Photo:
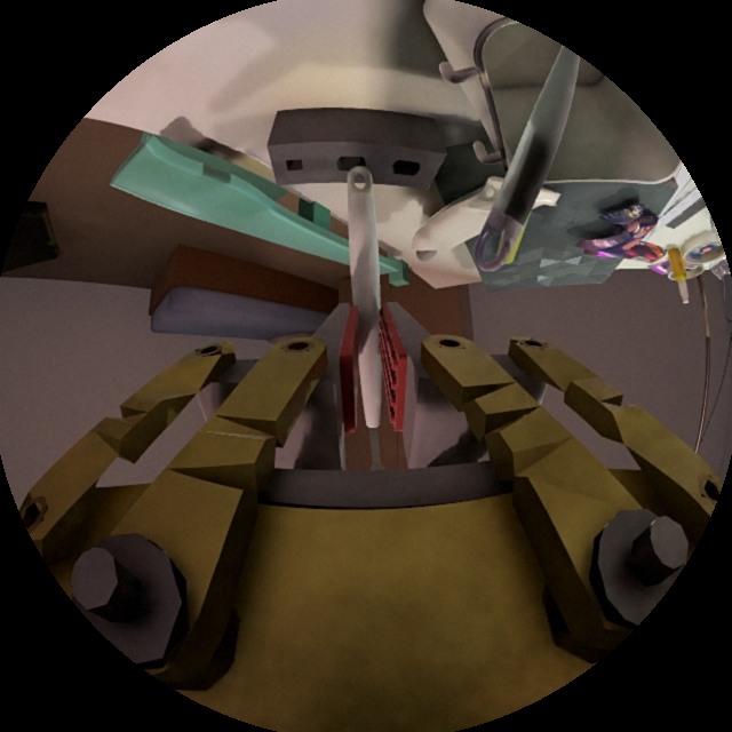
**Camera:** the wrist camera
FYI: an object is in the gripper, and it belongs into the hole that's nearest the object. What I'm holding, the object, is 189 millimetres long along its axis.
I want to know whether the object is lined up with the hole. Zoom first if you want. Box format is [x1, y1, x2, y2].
[300, 130, 420, 250]
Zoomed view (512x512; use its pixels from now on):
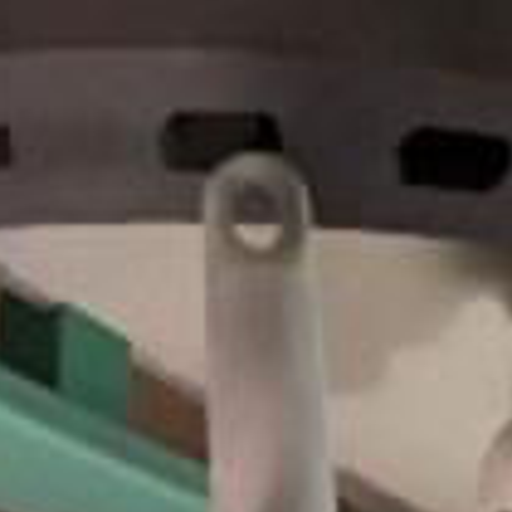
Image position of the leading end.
(252, 160)
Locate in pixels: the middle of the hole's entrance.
(219, 142)
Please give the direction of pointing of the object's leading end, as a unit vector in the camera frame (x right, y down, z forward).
[-0.05, -1.00, 0.02]
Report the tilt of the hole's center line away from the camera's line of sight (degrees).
44
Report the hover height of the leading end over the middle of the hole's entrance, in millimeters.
4.3
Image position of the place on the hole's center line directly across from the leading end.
(219, 163)
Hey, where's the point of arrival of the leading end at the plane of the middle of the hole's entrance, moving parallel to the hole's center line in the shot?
(251, 140)
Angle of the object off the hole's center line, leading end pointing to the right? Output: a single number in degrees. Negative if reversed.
-1
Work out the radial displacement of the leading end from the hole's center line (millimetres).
4.3
